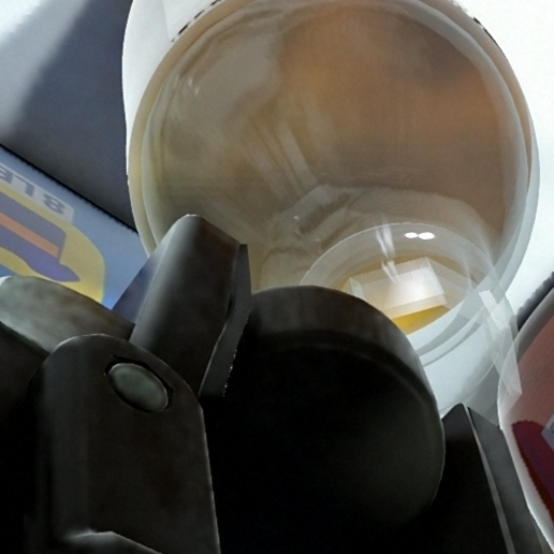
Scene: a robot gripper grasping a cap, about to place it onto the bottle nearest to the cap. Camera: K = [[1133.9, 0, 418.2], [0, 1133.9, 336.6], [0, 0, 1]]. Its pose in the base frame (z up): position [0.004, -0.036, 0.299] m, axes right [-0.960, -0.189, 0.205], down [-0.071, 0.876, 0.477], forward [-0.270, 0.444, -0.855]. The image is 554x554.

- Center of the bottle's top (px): [423, 388]
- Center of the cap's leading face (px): [295, 411]
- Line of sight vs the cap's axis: 26°
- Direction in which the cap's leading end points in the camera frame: [-0.18, -0.36, 0.91]
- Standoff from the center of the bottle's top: 4 mm
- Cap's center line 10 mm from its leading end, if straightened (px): [305, 463]
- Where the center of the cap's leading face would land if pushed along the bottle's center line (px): [291, 393]
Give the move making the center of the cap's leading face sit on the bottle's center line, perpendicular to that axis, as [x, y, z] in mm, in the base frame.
[-15.3, -1.7, 0.0]
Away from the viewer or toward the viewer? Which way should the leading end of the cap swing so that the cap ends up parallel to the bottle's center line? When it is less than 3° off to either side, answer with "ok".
Toward
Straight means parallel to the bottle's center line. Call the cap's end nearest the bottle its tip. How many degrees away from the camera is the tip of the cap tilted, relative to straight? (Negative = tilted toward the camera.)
7°
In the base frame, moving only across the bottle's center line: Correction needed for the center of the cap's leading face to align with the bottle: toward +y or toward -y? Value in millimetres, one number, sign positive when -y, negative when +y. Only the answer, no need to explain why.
2
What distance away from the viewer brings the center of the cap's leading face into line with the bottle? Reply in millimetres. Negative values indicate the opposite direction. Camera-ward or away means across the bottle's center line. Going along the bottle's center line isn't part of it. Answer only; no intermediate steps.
5
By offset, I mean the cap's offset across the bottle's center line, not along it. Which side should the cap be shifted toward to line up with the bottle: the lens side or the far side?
the far side
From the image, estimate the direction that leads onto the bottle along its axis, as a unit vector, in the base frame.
[0.00, 0.00, -1.00]
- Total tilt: 7°
